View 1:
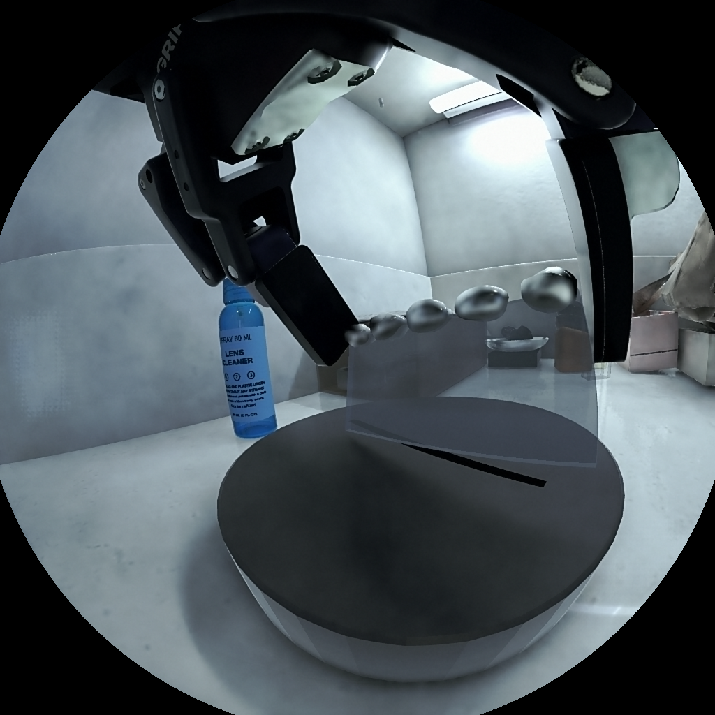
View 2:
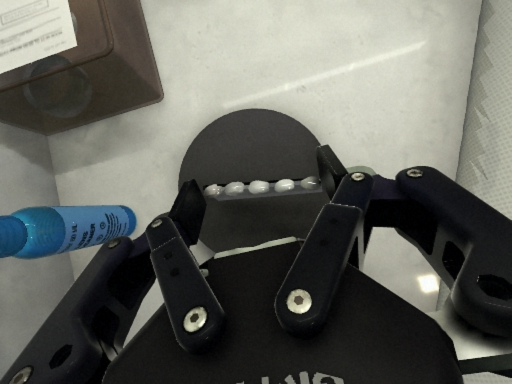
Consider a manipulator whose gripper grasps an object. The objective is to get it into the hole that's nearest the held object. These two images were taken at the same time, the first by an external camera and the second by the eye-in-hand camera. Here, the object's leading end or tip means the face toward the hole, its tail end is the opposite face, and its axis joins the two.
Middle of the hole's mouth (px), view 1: [421, 447]
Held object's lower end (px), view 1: [432, 448]
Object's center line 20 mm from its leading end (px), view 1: [429, 366]
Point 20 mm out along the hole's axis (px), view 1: [419, 383]
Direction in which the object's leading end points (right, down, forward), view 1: [0.05, 1.00, -0.08]
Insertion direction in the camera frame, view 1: [0.09, 0.99, 0.10]
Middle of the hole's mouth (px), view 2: [252, 184]
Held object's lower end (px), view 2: [267, 195]
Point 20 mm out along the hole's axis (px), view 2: [248, 182]
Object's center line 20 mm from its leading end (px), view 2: [261, 190]
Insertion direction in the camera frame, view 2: [0.11, 0.04, 0.99]
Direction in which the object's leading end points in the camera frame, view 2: [0.24, 0.17, 0.96]
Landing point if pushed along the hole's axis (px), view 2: [268, 195]
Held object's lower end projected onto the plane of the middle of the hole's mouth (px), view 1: [432, 471]

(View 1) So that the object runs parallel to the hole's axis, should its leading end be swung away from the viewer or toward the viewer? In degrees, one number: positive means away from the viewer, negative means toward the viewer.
+11

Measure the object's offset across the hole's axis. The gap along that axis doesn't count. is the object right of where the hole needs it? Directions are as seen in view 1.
yes

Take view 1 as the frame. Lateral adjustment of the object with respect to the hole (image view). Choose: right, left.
Left

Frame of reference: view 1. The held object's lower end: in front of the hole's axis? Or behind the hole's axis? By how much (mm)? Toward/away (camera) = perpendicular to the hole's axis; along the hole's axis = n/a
14.4 mm in front

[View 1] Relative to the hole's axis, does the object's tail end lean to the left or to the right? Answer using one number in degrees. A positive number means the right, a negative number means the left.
0
